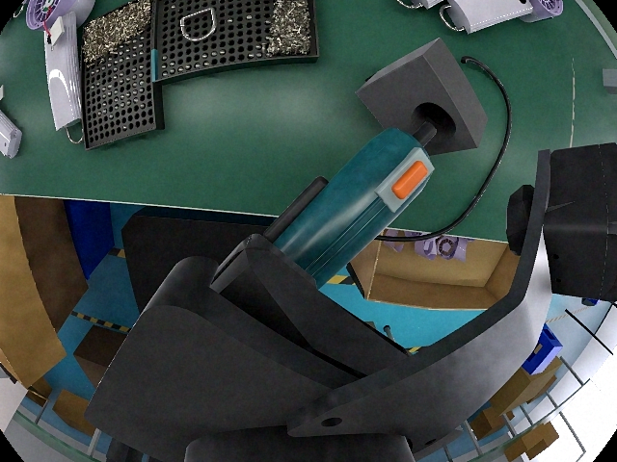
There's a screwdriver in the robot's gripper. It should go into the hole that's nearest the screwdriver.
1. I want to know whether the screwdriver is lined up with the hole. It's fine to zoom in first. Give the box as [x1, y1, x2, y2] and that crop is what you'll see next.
[320, 30, 510, 220]
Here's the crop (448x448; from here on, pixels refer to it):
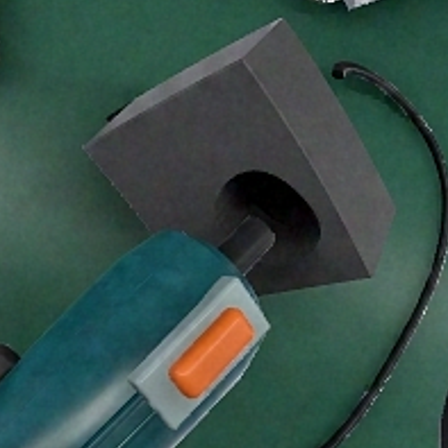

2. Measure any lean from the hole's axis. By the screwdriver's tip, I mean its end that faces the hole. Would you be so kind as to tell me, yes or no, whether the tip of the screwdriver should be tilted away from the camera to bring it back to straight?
Yes

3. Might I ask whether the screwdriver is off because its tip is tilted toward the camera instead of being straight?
Yes

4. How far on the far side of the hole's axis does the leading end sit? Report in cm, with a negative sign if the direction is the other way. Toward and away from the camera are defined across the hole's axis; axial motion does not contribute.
-0.05

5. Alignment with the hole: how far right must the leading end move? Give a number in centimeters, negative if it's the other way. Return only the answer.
-0.01

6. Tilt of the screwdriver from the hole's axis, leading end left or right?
Right

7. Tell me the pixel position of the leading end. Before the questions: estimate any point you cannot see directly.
(260,230)

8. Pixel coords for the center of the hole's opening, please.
(266,220)

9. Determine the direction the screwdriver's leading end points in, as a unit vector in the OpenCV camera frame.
[0.70, -0.71, -0.12]

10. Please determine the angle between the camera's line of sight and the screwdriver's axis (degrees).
61

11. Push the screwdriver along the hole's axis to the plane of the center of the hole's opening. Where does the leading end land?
(267,219)

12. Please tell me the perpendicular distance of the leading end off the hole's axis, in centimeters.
0.05
